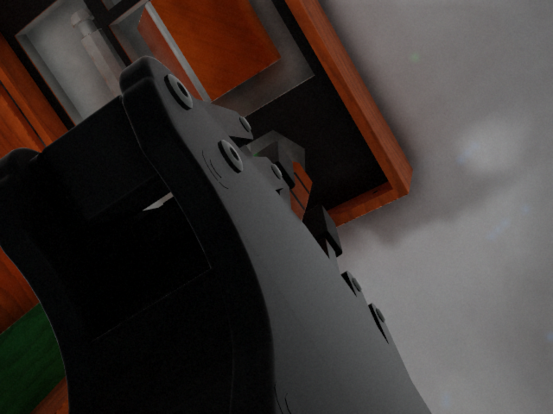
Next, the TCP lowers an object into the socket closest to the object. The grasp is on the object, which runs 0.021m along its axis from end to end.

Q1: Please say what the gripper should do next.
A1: Swing the object's back end 5° to the left and 7° toward the top of the picture, pivoting on its leading end. Shift the object 7 mm to the left. Then guide it straight in.
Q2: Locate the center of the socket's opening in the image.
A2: x=274, y=164
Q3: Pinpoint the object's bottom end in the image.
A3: x=281, y=184
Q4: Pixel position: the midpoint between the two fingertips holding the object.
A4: x=276, y=198
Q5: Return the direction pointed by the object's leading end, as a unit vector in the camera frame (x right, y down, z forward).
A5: [0.18, -0.49, 0.85]
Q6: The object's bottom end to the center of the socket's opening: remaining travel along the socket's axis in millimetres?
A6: 18 mm
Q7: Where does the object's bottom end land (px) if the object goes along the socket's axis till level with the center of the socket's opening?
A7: x=298, y=163
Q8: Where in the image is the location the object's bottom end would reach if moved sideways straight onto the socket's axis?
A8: x=256, y=185
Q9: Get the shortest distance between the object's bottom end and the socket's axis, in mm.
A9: 7 mm
